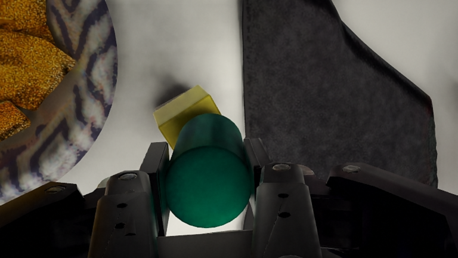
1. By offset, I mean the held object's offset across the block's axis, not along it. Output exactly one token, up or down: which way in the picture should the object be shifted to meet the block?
up

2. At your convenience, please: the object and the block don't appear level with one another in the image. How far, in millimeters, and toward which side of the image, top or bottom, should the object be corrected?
Toward the top, 2 mm

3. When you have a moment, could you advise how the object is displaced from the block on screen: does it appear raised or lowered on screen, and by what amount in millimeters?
Lowered, 2 mm

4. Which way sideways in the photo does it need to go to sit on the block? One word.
left

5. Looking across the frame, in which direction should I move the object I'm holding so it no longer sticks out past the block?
To the left.

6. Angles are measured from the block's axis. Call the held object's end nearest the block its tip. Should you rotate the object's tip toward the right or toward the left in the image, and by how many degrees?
Toward the left, 14°

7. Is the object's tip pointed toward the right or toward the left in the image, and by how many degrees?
Toward the right, 14°
